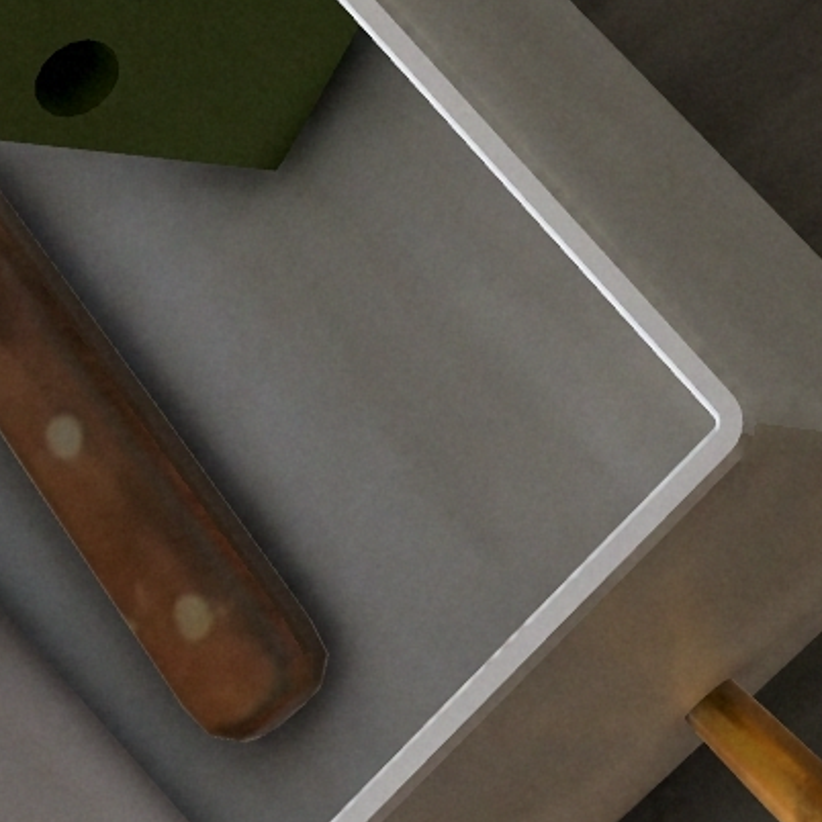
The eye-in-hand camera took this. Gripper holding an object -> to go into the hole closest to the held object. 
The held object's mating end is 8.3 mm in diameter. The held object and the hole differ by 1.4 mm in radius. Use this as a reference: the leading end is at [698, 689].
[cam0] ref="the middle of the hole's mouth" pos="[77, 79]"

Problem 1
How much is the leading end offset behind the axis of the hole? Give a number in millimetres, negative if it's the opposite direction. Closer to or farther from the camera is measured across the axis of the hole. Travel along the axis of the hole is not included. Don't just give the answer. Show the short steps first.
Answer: Leading end at [698, 689], hole at [77, 79]
Gap along the axis ≈ 106.3 mm
Pushed straight in, it lands at [122, 88]
Its miss has a component of 36.1 px away from the viewer
Scale that way ≈ 5.98 px/mm
Offset = 36.1 / 5.98 = 6.0 mm
Answer: 6.0
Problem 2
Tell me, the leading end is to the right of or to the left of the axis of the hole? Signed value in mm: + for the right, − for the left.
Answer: 3.3
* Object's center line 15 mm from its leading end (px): [786, 776]
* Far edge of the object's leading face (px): [700, 692]
